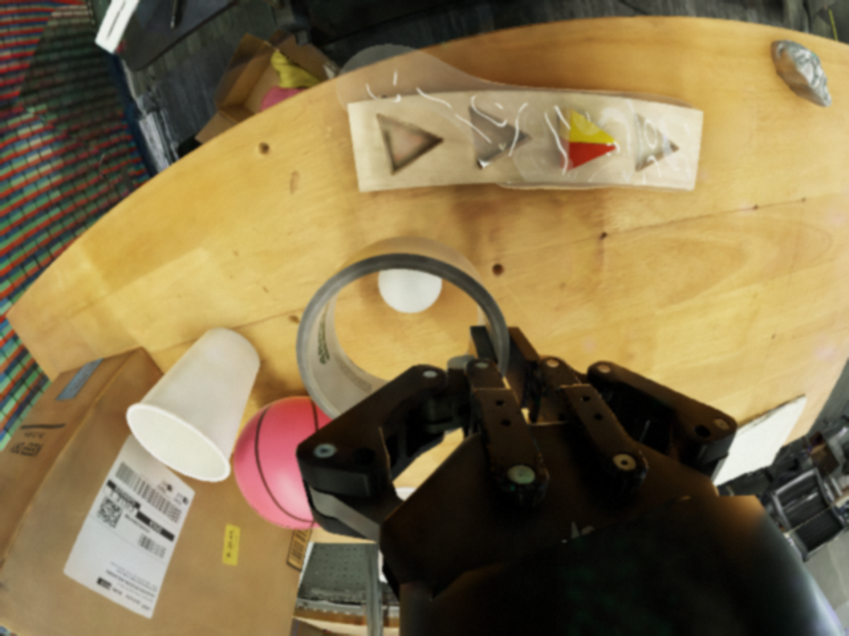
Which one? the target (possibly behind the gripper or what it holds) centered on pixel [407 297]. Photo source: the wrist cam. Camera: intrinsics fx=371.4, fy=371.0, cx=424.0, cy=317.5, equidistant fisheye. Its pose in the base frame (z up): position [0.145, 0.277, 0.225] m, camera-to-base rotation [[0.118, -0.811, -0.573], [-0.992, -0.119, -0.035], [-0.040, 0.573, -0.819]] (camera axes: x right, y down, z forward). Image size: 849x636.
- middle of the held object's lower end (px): (404, 318)
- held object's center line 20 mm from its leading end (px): (402, 332)
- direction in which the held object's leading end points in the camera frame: [0.00, -0.35, 0.94]
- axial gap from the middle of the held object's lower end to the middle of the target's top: 20.9 mm
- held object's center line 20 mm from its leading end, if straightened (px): (400, 341)
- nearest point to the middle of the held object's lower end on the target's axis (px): (404, 318)
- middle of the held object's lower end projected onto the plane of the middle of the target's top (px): (407, 297)
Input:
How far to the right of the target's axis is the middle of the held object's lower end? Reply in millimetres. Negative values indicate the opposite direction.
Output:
-0.1
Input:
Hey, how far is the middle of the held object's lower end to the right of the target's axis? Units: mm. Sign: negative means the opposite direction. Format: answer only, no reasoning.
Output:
-0.1
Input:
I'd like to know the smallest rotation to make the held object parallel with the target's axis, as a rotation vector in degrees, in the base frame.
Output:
[0, -15, 0]
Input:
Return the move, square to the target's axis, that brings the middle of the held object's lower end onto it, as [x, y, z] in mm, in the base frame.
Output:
[0.3, -0.2, 0.0]
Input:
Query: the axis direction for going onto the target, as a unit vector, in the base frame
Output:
[0.00, 0.00, -1.00]
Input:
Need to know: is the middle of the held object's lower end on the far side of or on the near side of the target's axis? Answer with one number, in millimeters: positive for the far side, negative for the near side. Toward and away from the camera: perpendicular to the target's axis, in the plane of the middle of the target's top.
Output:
0.3
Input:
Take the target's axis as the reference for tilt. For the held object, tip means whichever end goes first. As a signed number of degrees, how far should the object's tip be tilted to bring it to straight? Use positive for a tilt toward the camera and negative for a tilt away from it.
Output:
+15°
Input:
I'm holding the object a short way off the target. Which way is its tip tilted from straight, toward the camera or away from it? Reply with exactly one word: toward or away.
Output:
away
